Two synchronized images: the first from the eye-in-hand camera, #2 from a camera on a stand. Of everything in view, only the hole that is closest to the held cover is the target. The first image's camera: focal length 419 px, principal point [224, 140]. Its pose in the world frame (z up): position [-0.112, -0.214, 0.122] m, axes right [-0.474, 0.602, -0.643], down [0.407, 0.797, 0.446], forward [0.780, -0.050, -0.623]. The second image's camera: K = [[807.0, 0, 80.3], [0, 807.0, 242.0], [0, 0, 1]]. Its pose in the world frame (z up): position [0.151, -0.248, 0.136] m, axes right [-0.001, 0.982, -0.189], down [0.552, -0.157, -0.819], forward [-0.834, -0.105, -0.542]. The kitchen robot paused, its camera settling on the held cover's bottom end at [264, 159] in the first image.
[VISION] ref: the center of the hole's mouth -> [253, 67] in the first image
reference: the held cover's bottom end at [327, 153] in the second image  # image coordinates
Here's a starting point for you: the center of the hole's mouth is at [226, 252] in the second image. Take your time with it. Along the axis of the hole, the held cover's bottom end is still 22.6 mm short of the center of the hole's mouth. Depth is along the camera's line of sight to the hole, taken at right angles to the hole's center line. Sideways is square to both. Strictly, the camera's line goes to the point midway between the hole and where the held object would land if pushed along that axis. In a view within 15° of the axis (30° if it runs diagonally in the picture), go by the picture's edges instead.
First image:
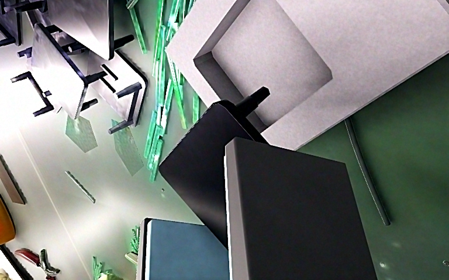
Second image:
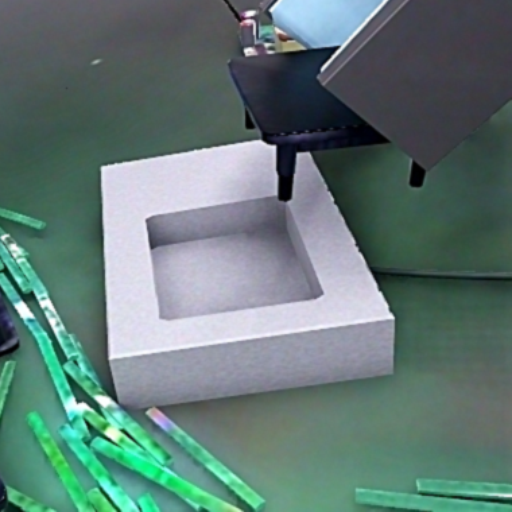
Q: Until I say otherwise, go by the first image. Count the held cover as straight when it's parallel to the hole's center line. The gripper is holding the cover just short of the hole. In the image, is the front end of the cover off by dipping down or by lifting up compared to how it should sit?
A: up
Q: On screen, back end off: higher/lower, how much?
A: Lower, 4.5°
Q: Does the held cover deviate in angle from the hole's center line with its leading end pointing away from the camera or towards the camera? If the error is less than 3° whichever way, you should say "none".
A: none
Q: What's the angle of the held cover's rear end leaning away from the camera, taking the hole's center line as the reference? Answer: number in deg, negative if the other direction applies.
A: -0.4
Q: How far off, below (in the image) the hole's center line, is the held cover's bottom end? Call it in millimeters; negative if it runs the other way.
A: 25.8
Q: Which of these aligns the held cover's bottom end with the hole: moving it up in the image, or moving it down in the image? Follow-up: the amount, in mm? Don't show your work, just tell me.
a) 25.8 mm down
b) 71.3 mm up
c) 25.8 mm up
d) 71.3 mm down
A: c
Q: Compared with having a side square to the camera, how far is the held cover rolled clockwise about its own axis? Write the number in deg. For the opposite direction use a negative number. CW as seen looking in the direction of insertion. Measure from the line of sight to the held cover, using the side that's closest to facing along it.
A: 6.0
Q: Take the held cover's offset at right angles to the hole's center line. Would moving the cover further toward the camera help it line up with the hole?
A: No
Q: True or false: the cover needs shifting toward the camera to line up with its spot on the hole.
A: False
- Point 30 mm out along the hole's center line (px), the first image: [191, 102]
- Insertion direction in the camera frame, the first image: [0.64, -0.45, 0.62]
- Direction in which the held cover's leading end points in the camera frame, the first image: [0.59, -0.51, 0.63]
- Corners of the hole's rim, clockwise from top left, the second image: [145, 216], [283, 194], [326, 297], [158, 322]
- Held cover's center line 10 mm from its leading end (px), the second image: [329, 114]
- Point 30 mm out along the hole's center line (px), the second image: [214, 147]
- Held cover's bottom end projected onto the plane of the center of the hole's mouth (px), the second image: [329, 232]
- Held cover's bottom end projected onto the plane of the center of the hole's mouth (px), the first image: [304, 126]
